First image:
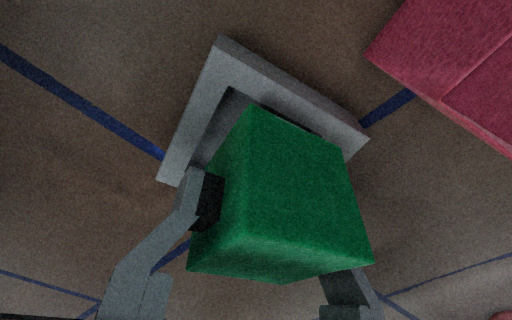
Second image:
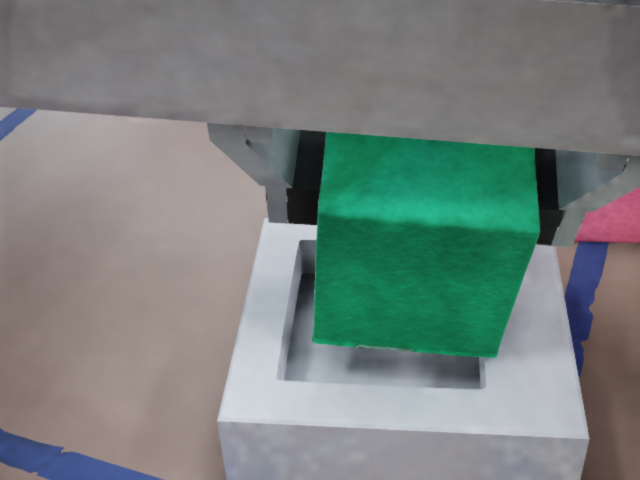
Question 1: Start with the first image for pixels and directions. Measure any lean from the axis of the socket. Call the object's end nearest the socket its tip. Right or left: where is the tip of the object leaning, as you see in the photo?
right

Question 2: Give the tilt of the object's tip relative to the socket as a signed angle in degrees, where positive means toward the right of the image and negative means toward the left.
+4.3°

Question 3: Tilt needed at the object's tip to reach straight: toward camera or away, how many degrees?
Away, 12.9°

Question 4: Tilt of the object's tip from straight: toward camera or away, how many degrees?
Toward, 12.9°

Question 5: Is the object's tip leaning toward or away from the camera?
It's leaning toward the camera.

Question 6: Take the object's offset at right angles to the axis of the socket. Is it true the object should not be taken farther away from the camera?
No

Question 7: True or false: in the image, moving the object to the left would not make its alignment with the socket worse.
True

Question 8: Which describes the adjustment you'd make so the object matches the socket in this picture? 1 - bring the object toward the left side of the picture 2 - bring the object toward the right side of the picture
1
